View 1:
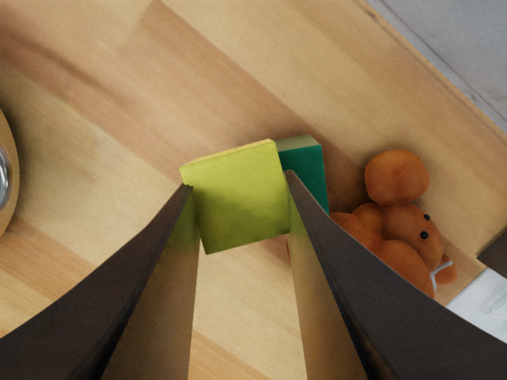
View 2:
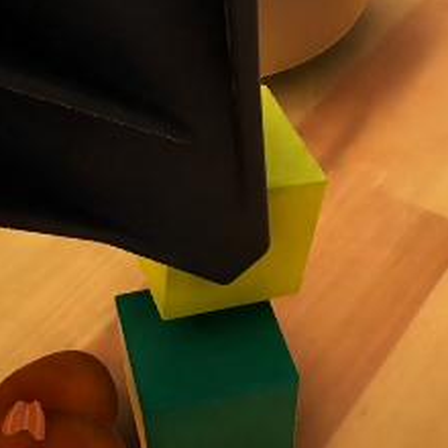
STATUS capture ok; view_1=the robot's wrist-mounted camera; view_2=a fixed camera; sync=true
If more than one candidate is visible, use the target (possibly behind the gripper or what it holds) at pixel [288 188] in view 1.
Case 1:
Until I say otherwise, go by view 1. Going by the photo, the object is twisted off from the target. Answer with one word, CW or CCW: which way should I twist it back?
CW

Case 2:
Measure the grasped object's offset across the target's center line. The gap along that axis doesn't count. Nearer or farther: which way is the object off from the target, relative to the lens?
Nearer

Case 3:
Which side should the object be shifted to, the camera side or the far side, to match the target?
The far side, 4.8 mm.

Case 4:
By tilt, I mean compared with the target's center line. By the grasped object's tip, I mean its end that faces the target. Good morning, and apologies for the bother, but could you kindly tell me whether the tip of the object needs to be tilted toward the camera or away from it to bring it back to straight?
Toward

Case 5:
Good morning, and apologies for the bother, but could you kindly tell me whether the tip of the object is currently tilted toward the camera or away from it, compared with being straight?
Away

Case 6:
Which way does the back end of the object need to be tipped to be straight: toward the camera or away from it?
The back end needs to be tipped away from the camera.

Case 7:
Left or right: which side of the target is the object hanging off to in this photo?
left

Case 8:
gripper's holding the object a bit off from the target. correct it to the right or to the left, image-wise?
to the right
